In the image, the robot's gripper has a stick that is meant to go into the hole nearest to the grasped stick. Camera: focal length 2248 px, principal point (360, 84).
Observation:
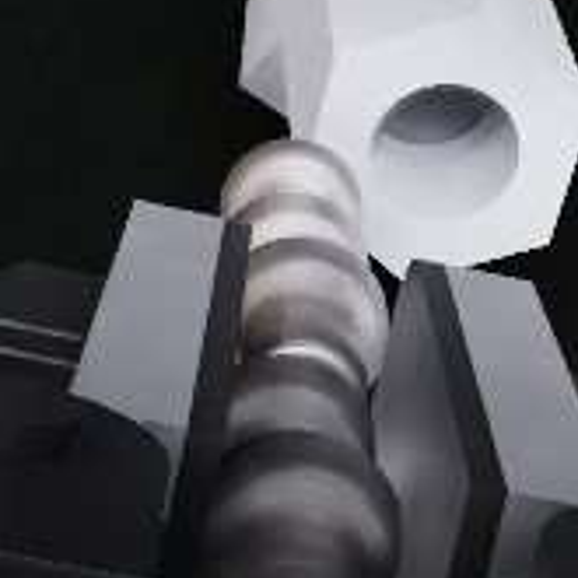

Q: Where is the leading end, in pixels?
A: (291, 205)
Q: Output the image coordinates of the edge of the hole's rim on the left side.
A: (369, 164)
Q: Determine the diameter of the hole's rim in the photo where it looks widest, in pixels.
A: 151
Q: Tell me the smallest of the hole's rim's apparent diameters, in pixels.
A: 135
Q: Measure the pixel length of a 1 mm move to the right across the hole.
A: 12.8
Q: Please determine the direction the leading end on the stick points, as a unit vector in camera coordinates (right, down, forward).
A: [-0.03, -0.20, 0.98]
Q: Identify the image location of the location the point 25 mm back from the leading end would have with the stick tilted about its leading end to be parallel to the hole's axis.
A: (305, 374)
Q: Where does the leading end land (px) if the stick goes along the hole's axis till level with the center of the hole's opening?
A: (290, 189)
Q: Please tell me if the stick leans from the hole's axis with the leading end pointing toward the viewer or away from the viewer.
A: away
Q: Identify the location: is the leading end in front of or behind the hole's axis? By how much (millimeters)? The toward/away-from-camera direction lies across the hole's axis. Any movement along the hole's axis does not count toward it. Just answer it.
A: 1.1 mm behind
